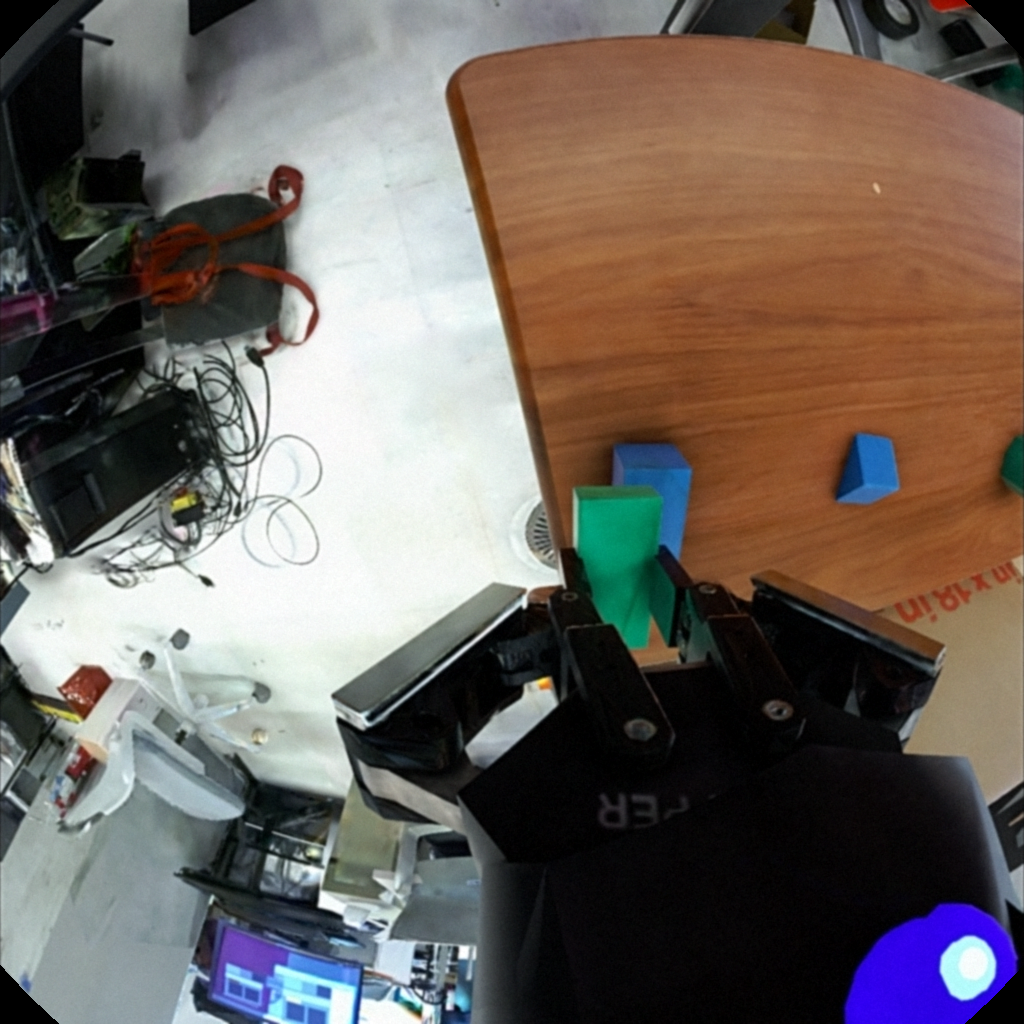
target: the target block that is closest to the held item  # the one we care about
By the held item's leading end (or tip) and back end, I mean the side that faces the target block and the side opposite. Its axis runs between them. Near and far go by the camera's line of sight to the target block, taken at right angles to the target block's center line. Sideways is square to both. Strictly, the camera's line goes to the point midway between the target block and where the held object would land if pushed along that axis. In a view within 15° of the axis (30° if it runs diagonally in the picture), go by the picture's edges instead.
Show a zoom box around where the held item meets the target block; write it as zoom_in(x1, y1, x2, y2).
zoom_in(450, 390, 740, 680)
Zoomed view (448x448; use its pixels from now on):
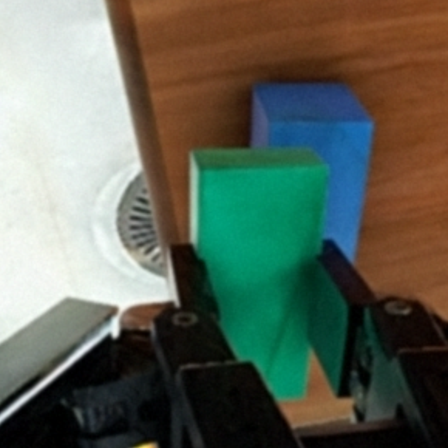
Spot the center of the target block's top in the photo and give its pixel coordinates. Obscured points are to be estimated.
(313, 218)
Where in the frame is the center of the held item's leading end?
(246, 266)
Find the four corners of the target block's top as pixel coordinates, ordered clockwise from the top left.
(269, 122), (375, 121), (348, 299), (255, 303)
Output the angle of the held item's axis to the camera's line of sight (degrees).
28
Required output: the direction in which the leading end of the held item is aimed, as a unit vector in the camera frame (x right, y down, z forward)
[0.01, -0.34, 0.94]
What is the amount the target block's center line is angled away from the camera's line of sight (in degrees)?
34
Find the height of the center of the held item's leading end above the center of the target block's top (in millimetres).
30
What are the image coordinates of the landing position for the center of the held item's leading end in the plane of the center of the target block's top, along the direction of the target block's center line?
(232, 204)
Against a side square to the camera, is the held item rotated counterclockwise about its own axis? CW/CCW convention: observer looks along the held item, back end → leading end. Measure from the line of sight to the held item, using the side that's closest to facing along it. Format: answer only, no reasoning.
no
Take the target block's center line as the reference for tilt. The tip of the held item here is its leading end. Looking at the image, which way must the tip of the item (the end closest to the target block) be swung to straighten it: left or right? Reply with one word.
right
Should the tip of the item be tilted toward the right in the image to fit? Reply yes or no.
yes
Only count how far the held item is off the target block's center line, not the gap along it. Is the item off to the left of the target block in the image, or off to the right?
It's off to the left.
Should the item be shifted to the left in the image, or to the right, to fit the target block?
It should be shifted to the right.
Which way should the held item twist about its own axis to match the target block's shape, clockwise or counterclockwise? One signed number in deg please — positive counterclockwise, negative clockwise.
0
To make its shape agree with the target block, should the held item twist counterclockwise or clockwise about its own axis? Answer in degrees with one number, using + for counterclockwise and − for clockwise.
0
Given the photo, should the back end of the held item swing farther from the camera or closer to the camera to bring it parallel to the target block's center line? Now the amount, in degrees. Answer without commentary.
7° farther
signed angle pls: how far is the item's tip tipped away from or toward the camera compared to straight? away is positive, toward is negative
+7°
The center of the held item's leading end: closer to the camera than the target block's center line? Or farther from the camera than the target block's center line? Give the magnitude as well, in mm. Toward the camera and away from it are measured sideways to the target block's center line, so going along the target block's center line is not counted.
13 mm closer
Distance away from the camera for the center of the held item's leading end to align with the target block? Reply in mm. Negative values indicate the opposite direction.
13
